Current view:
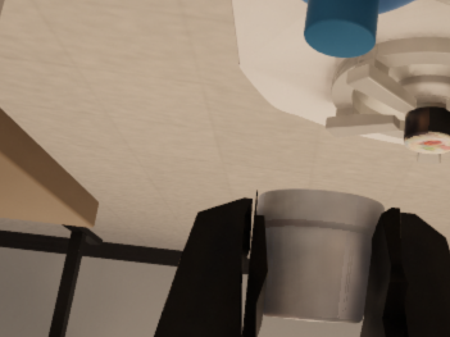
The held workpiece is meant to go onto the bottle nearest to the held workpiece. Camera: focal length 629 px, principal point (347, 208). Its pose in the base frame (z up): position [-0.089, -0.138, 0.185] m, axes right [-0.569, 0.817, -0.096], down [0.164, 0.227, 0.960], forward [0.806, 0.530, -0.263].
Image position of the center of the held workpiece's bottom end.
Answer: (322, 201)

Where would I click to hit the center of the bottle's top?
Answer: (339, 40)

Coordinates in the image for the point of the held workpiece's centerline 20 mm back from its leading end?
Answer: (313, 301)

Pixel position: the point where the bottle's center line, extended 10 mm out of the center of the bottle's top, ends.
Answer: (334, 83)

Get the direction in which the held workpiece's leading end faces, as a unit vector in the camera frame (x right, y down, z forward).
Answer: [0.08, -0.98, 0.18]

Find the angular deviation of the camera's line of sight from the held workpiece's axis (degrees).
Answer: 79.4°

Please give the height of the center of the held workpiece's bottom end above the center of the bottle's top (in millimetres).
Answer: 35 mm

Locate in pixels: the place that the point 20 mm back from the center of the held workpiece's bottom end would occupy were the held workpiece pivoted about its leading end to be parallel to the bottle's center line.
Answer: (310, 300)

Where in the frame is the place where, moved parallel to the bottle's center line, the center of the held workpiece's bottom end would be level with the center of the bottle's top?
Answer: (339, 45)

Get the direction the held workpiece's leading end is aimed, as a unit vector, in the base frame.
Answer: [-0.06, -0.07, -1.00]

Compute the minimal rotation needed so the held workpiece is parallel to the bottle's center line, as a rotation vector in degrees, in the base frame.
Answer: [4, -4, 0]

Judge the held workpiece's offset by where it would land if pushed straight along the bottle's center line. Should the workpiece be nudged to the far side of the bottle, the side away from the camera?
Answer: No

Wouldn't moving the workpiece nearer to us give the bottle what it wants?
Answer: Yes

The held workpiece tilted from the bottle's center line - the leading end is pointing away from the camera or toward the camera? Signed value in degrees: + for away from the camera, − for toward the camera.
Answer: -5.1

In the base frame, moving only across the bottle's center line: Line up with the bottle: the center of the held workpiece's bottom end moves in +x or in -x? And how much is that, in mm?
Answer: -x, 2 mm

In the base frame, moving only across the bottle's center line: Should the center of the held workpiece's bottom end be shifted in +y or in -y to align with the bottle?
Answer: -y

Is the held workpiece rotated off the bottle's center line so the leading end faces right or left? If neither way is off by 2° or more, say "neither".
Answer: neither
